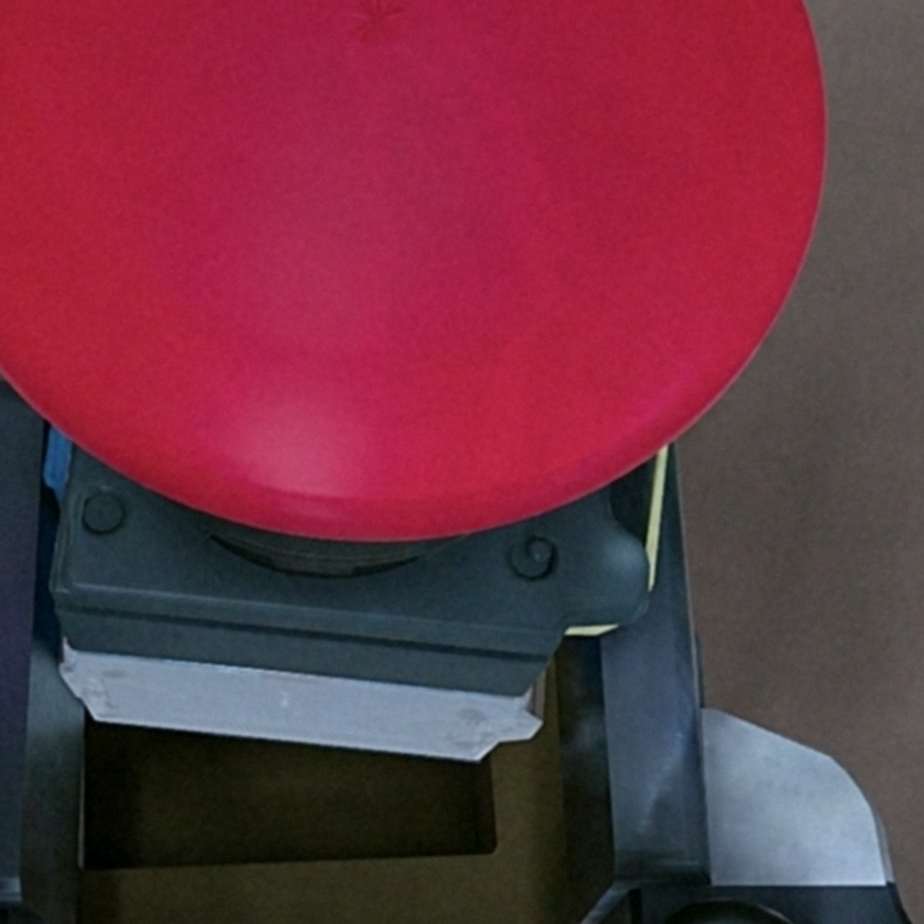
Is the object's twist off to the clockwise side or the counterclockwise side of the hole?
clockwise
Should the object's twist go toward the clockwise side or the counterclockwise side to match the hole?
counterclockwise
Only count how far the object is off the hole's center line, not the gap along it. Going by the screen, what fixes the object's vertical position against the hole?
Bring it lower
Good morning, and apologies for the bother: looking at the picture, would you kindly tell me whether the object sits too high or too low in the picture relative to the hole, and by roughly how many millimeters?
Too high, by 6 mm
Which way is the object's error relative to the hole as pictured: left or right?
Right
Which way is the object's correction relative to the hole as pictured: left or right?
Left
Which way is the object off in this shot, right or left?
It's off to the right.
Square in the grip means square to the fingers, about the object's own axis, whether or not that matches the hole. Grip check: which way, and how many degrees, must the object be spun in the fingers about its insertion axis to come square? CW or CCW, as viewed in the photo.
CCW 6°
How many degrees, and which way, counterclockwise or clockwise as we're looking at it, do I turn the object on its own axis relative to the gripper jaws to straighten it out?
6 degrees counterclockwise
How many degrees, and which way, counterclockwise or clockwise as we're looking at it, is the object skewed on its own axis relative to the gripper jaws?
6 degrees clockwise
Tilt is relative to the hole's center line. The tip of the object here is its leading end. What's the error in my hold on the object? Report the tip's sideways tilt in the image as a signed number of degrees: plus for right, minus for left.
2°
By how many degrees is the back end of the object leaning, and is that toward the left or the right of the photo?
2°, toward the left.
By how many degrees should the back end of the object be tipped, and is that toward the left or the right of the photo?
2°, toward the right.
